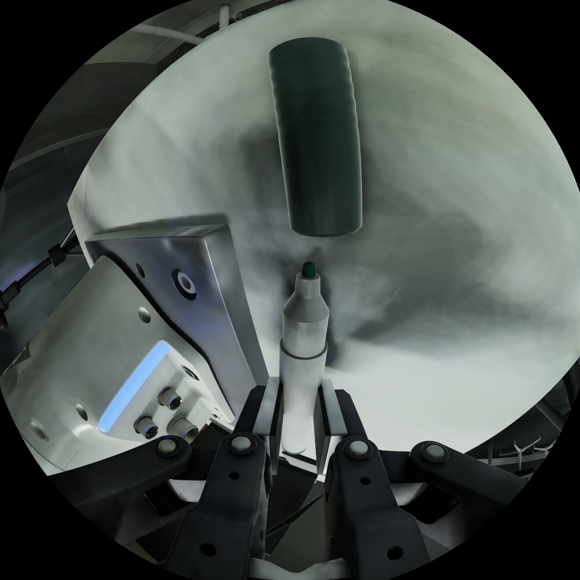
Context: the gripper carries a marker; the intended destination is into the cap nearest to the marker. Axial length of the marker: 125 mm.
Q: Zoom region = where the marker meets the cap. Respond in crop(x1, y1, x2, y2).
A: crop(230, 190, 400, 360)
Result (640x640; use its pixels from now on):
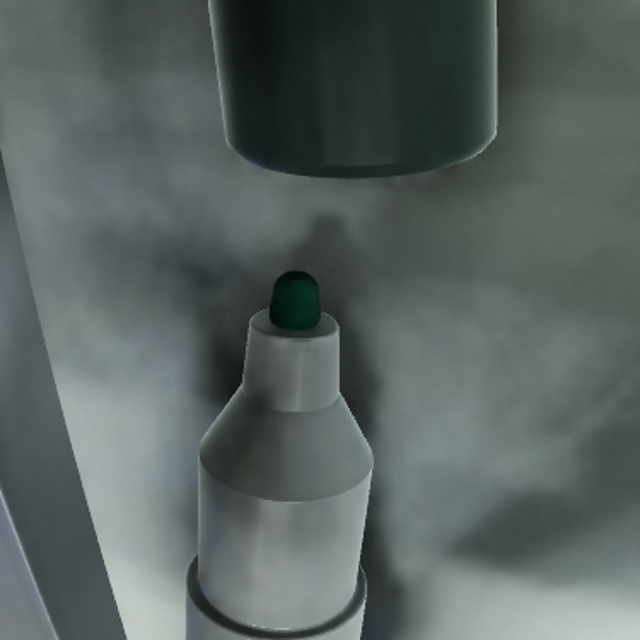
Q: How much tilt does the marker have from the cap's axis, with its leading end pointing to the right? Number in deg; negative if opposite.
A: 7
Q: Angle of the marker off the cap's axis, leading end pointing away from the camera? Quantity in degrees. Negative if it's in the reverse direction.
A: 9
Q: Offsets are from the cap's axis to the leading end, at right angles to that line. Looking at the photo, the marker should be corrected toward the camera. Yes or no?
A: Yes
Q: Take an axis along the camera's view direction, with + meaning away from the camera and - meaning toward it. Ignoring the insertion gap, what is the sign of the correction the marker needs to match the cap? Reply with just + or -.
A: -
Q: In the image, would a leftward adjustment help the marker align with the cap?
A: No
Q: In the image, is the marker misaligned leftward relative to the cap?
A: Yes
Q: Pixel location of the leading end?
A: (297, 272)
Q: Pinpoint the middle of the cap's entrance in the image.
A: (361, 132)
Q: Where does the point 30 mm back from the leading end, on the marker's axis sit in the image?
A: (276, 576)
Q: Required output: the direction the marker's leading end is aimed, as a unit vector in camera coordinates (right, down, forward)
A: [0.02, -0.90, -0.44]
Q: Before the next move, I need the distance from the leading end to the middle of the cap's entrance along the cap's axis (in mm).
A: 12.8 mm
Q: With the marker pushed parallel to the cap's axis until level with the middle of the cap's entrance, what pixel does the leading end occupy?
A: (283, 112)
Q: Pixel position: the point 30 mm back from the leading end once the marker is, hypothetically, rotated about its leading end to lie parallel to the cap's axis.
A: (315, 543)
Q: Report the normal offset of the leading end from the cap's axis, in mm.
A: 7.8 mm
